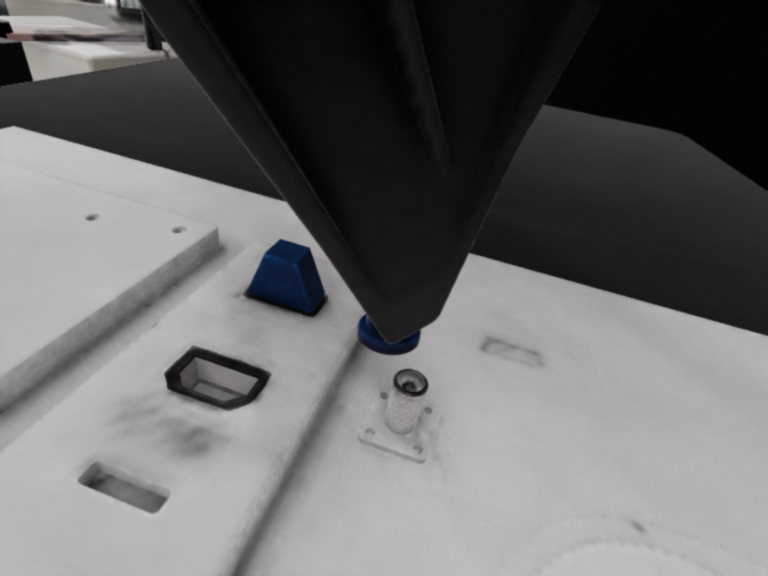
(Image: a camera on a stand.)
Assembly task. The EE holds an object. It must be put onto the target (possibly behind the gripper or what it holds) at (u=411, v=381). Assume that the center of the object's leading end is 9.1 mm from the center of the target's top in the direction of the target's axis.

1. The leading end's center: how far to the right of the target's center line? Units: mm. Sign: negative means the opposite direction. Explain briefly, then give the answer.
Leading end at (388, 337), target at (411, 381)
Gap along the axis ≈ 9.1 mm
Pushed straight on, it lands at (382, 364)
Its miss has a component of 32.0 px to the left
Scale that way ≈ 4.18 px/mm
Offset = 32.0 / 4.18 = 7.7 mm
So: -7.7
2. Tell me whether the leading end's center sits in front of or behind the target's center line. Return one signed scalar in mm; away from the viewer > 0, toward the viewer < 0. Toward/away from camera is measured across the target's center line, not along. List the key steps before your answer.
Leading end at (388, 337), target at (411, 381)
Gap along the axis ≈ 9.1 mm
Pushed straight on, it lands at (382, 364)
Its miss has a component of 8.6 px away from the viewer
Scale that way ≈ 3.06 px/mm
Offset = 8.6 / 3.06 = 2.8 mm
So: +2.8
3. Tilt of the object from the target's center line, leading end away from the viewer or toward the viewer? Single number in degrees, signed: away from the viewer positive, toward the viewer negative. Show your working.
If it were straight, the object would be seen about 48° from end-on
It's seen about 56° from end-on
Its top leans 56 - 48 = 8° away from the viewer, so its leading end points toward the viewer
So: -8
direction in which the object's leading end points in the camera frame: [-0.12, 0.88, 0.46]
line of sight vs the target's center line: 43°
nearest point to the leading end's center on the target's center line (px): (418, 353)
